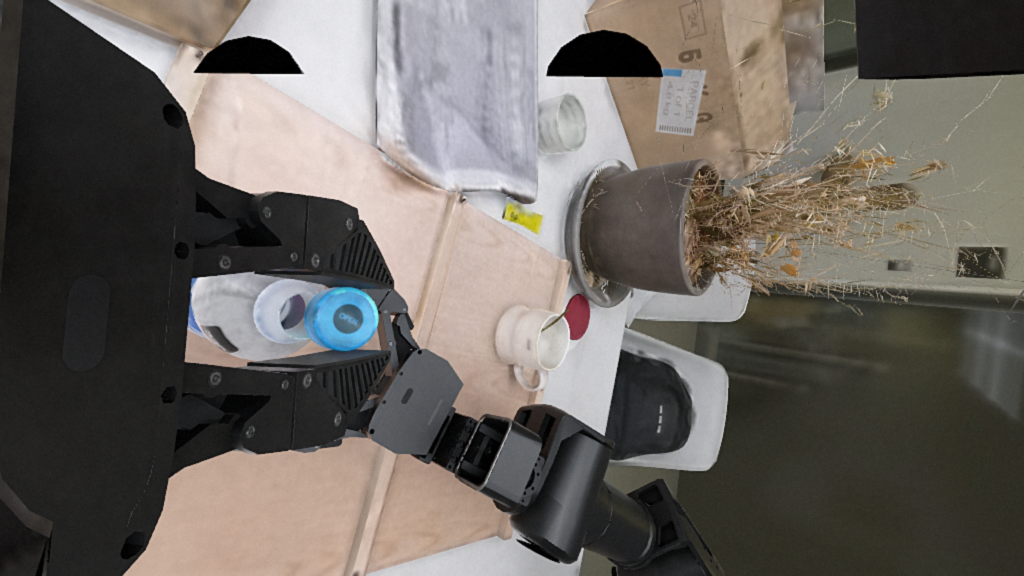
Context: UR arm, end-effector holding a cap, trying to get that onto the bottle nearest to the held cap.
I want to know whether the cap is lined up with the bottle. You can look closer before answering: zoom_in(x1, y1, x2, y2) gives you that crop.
zoom_in(210, 230, 390, 410)
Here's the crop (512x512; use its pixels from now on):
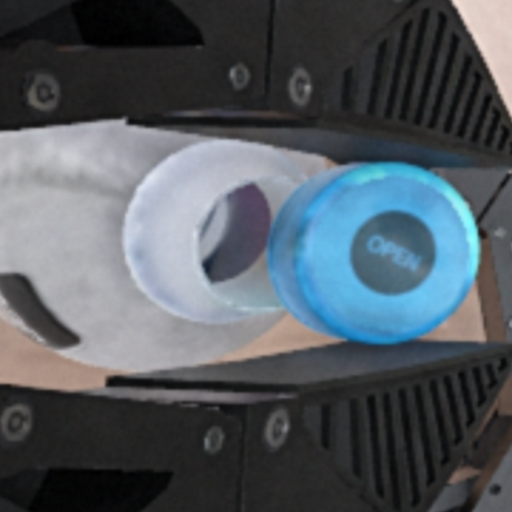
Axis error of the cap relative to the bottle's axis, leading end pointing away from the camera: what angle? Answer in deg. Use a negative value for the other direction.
11
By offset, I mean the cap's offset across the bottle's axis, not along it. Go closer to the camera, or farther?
Closer.
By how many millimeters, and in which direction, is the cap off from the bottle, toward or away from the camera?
13 mm away from the camera
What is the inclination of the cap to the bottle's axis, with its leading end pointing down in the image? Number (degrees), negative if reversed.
4
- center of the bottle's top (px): (266, 242)
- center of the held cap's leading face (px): (361, 251)
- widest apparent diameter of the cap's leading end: 184 px
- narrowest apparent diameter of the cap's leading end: 174 px
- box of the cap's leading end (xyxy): [266, 163, 447, 339]
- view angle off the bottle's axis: 24 deg
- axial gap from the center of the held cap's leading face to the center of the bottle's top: 8 mm
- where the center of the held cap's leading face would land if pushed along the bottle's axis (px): (340, 245)
